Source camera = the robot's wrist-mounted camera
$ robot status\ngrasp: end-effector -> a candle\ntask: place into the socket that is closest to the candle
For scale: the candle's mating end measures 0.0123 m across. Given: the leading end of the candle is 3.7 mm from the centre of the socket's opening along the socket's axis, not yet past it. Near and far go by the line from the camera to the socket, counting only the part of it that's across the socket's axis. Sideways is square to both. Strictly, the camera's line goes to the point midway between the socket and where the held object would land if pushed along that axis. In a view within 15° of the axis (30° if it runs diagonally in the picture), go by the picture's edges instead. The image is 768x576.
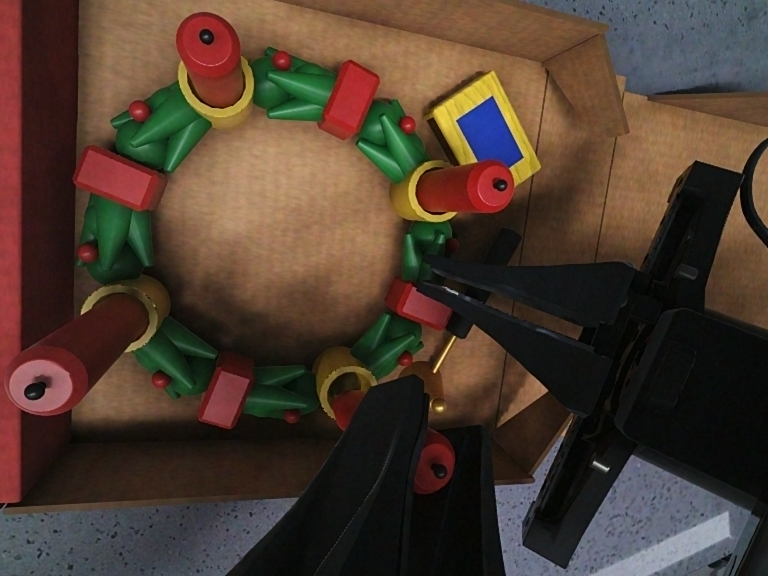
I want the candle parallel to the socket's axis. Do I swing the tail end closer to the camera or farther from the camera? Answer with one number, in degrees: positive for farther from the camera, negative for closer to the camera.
5
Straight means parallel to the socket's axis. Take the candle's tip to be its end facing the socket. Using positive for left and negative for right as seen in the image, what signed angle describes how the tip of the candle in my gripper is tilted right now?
11°
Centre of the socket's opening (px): (350, 394)
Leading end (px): (346, 405)
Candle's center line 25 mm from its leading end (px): (369, 421)
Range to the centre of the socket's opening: 19.3 cm
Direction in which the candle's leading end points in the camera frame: [-0.39, 0.00, 0.92]
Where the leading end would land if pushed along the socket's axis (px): (344, 401)
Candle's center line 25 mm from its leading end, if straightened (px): (360, 434)
